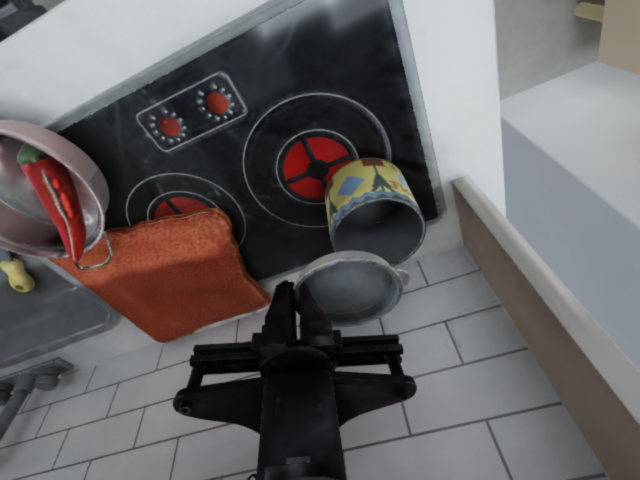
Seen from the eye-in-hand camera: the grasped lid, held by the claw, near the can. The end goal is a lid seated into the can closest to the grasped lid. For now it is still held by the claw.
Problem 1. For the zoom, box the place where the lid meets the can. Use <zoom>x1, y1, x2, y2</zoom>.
<zoom>190, 110, 510, 430</zoom>
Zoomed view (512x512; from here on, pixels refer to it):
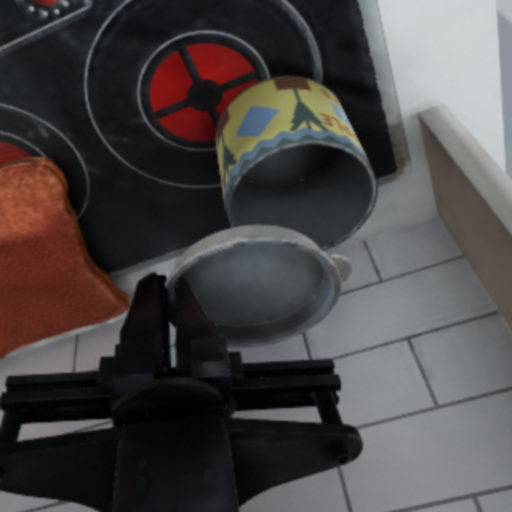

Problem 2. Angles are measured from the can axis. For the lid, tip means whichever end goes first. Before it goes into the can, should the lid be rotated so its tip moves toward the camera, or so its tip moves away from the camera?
It should be rotated so its tip moves away from the camera.

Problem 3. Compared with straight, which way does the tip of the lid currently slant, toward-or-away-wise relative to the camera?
Toward the camera

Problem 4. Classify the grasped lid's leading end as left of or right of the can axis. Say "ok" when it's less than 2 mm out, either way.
Left

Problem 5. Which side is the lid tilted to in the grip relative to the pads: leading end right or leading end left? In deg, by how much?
0°

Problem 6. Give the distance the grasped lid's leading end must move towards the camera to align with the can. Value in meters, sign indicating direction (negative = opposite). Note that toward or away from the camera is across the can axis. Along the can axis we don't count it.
0.001
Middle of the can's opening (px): [301, 203]
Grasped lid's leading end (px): [248, 278]
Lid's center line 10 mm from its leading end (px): [252, 300]
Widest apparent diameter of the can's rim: 145 px
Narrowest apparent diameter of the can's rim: 105 px
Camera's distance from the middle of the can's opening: 22.5 cm
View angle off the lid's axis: 52°
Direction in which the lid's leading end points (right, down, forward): [-0.07, -0.69, 0.72]
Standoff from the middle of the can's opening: 0.033 m
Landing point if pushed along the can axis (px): [238, 219]
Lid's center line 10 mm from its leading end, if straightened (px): [252, 299]
